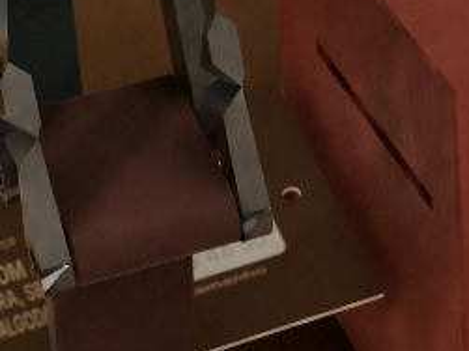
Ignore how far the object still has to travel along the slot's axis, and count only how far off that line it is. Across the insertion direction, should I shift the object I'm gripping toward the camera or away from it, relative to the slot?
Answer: I should shift it toward the camera.
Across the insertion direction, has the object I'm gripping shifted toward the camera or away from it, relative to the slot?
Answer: It has shifted away from the camera.
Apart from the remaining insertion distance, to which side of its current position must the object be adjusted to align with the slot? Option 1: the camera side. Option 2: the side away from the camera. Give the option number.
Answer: 1
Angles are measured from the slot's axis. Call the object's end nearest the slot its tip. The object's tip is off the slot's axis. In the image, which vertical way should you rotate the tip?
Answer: Down
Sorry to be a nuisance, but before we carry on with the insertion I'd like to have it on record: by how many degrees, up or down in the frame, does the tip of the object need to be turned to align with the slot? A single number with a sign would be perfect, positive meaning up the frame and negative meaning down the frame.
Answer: -2°
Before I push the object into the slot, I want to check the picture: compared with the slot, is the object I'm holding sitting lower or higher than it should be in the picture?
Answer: lower
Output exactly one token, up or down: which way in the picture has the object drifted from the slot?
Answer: down
